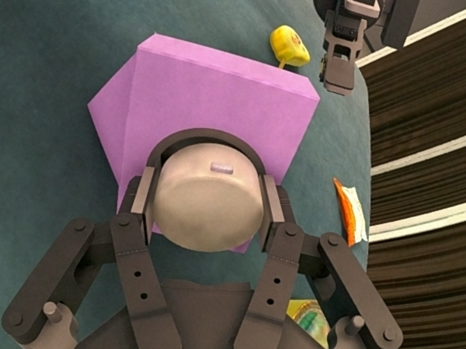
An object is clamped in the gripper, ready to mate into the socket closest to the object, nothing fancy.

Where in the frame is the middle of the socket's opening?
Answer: (205, 181)

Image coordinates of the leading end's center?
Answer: (208, 184)

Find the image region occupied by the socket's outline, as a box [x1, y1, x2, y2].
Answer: [154, 136, 257, 218]

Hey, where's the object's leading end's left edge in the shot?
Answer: (159, 178)

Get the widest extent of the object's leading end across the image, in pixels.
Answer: 98

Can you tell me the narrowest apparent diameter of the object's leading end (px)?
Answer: 75

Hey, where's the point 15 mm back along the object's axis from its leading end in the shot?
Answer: (208, 203)

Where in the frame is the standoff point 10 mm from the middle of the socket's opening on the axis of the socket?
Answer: (203, 193)

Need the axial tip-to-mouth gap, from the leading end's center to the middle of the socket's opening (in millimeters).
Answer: 3

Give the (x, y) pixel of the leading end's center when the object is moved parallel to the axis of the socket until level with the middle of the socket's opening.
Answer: (209, 180)

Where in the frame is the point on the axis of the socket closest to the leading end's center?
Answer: (204, 185)

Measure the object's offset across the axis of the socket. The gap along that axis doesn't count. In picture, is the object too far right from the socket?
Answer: Yes

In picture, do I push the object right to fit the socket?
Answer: No

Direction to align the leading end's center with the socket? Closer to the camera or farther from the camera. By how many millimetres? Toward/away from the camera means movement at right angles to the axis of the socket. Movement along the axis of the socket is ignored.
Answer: 1 mm farther
